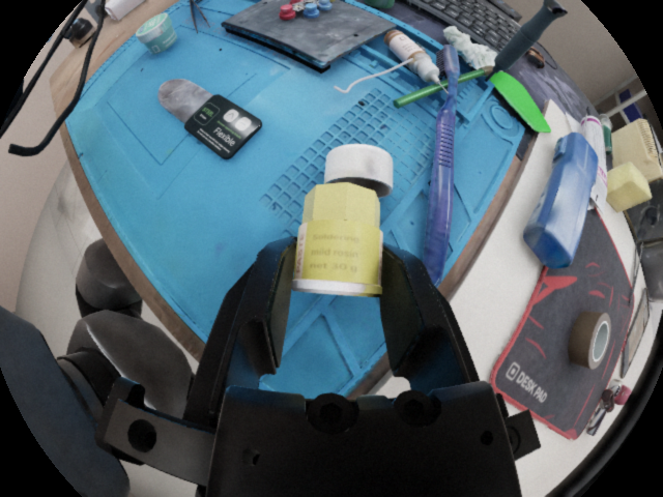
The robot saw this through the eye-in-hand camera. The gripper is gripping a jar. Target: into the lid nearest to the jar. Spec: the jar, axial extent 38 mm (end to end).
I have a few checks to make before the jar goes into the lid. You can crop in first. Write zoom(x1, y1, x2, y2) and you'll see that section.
zoom(160, 100, 430, 370)
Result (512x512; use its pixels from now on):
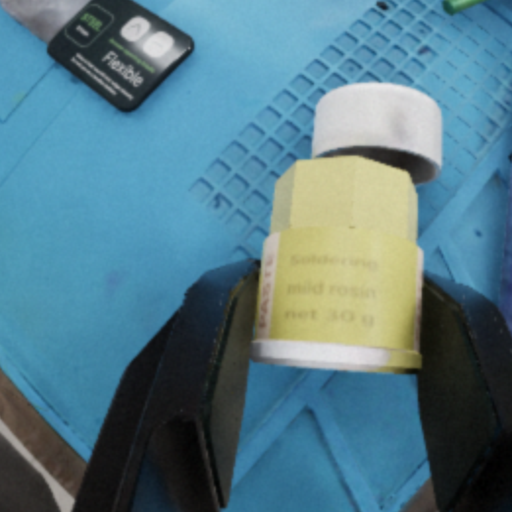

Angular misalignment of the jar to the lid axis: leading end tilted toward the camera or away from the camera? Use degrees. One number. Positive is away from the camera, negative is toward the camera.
7

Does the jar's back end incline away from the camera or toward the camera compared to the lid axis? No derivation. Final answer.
toward

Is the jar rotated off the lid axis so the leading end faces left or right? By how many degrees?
0°

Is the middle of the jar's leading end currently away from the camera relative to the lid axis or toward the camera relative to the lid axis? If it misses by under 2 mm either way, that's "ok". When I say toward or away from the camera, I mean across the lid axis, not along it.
toward

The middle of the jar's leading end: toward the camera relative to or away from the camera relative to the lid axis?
toward
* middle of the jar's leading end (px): (347, 187)
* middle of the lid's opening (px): (376, 169)
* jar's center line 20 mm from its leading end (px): (341, 279)
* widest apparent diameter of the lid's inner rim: 121 px
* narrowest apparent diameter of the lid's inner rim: 39 px
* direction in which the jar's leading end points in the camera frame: [0.08, -0.98, 0.19]
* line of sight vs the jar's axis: 67°
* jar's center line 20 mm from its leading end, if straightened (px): (341, 280)
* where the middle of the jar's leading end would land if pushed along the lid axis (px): (350, 137)
